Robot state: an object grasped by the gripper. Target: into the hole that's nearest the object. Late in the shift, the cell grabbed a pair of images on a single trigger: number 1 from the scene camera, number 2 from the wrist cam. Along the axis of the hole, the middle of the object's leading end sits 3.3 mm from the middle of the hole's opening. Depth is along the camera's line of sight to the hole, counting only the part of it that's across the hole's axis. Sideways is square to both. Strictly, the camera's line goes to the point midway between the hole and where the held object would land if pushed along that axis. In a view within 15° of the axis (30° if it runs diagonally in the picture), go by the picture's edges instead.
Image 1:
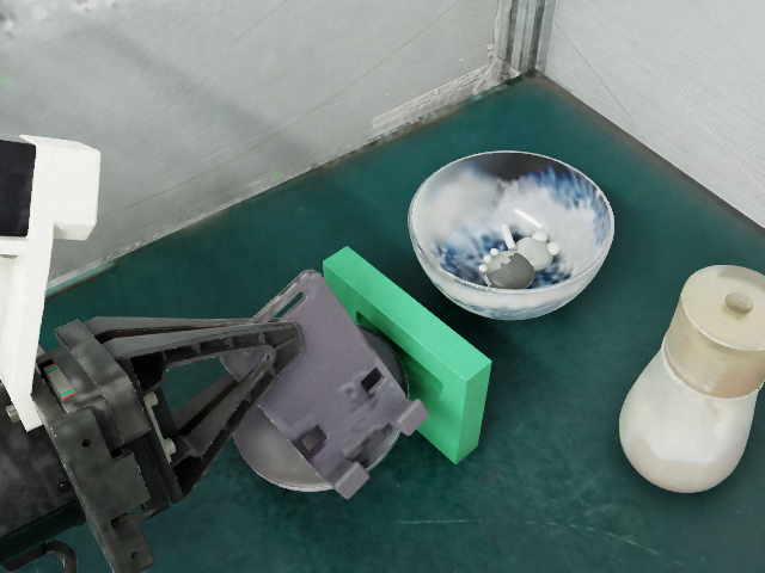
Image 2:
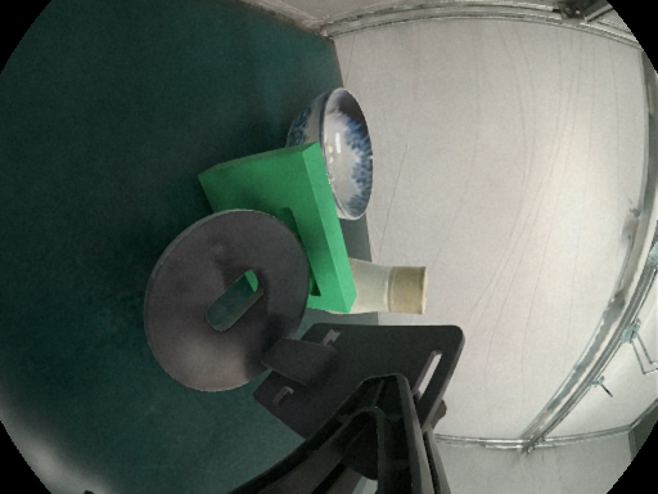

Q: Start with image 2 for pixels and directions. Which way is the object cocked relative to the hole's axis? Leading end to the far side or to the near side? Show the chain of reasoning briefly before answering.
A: If it were straight, the object would be seen about 48° from end-on
It's seen about 60° from end-on
Its tail end leans 60 - 48 = 12° to the far side, so its leading end points to the near side
=> Near side

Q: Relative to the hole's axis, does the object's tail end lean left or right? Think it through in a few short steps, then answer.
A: Leading end at (301, 250)
50 mm back along its center line: (230, 317)
If it were straight, that would be at (248, 323)
The difference has a component of 18.9 px left
At about 2.37 px/mm, that's 18.9 / 2.37 = 8.0 mm
Its tail end leans asin(8.0 / 50) = 9° that way, so its leading end points right
=> Left

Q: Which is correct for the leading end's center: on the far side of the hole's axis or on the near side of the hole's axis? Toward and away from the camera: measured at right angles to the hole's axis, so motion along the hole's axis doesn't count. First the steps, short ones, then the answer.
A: Image 2: leading end at (301, 250), hole at (300, 257)
Image 1: leading end at (383, 339), hole at (398, 351)
Let g be the gap along the axis, d the offset away from image 2's camera, and s the offset to the right in image 2
s ≈ -1.7 mm
In image 2 it looks -3.3 mm out along the axis: 0.76 g + 0.65 d + 0.01 s = -3.3
In image 1 it looks -8.9 mm across the axis (down is positive): 0.96 d + 0.28 s = -8.9
Solving: g = 3.2 mm, d = -8.8 mm
=> Near side
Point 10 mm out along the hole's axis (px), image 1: (383, 362)
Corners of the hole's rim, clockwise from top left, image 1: (356, 309), (443, 383), (442, 395), (356, 321)
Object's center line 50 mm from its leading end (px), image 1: (310, 411)
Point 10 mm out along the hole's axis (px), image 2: (291, 268)
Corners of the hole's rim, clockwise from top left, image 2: (274, 208), (290, 207), (321, 296), (308, 295)
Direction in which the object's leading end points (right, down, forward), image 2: [0.57, -0.58, 0.58]
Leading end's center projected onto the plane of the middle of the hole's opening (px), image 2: (303, 246)
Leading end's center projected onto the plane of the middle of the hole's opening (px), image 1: (387, 336)
